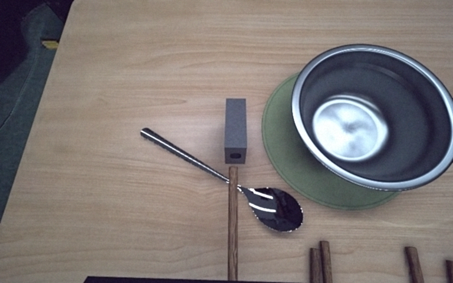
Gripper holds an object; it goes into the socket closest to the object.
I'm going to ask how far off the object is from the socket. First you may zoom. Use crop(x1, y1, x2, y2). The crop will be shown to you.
crop(190, 110, 290, 210)
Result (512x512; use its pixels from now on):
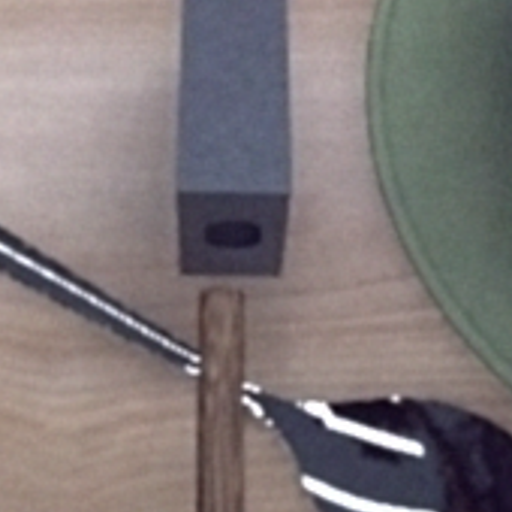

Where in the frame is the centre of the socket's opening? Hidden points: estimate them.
x=232, y=234

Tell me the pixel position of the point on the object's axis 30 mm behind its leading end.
x=220, y=487

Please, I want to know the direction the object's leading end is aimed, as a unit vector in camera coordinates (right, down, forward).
[0.02, -0.89, 0.45]

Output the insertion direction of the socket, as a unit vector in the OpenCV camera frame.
[0.03, -0.84, 0.54]

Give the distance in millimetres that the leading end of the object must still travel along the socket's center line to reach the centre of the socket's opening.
10.5 mm

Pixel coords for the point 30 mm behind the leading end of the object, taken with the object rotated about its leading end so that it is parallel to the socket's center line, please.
x=219, y=482

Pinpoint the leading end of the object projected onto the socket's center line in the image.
x=232, y=293

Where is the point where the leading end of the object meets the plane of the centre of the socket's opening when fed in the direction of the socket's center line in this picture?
x=222, y=234

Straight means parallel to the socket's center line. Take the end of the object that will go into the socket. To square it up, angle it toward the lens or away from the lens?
Away from the lens

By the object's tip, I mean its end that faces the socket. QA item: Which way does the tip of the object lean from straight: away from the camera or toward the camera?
The tip leans 6° toward the camera.
